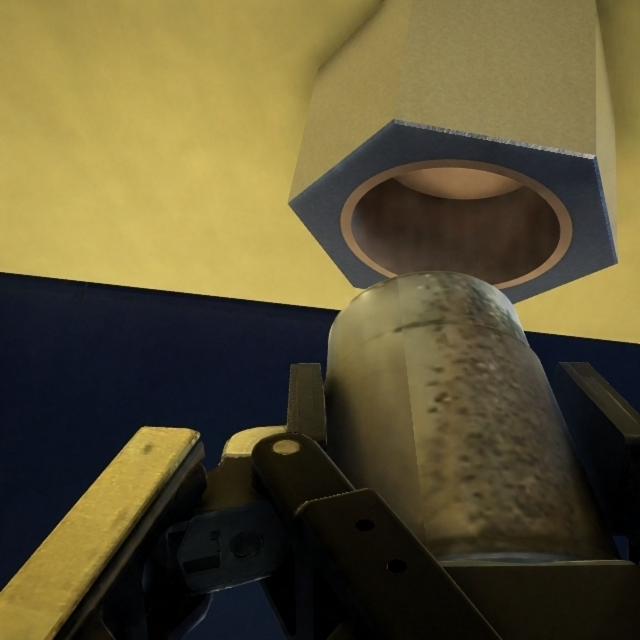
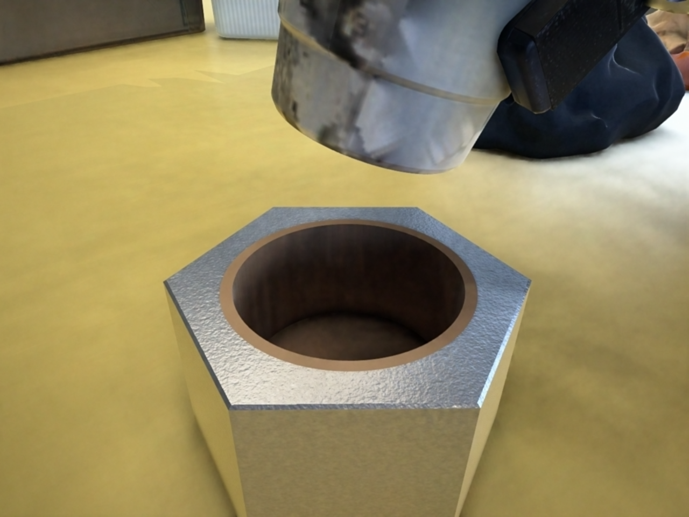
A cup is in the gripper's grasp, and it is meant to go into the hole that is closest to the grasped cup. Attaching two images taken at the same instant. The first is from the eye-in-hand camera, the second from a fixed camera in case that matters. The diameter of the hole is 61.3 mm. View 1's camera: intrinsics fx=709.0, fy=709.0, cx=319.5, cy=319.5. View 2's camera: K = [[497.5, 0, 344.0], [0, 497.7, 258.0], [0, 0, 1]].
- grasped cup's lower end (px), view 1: (421, 332)
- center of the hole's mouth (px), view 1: (452, 235)
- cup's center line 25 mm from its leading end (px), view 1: (433, 414)
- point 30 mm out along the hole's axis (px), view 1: (442, 325)
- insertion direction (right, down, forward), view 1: [0.17, -0.88, 0.44]
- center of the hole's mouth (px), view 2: (349, 279)
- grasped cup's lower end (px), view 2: (368, 127)
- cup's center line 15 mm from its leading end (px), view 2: (390, 66)
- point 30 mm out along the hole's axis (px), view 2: (351, 174)
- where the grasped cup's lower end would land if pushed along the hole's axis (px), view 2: (363, 257)
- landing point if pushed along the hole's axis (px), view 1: (434, 213)
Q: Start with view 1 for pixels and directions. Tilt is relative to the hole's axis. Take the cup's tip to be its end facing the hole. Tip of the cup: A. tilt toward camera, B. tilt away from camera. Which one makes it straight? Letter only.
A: A
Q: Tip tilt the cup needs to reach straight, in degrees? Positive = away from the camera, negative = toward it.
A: -12°
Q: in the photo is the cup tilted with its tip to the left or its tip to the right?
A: left
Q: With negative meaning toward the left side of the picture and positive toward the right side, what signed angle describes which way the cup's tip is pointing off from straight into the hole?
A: -12°
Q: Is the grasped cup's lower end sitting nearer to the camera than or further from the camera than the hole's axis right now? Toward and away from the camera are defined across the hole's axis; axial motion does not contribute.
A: nearer
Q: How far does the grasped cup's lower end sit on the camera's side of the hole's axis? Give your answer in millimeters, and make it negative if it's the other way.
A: 10.2
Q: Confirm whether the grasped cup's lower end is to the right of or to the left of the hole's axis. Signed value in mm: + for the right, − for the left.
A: -5.5
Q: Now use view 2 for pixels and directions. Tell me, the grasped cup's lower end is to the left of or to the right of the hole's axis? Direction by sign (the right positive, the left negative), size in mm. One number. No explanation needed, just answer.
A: 3.8
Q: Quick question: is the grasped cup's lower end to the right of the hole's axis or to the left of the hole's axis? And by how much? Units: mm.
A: 3.8 mm right
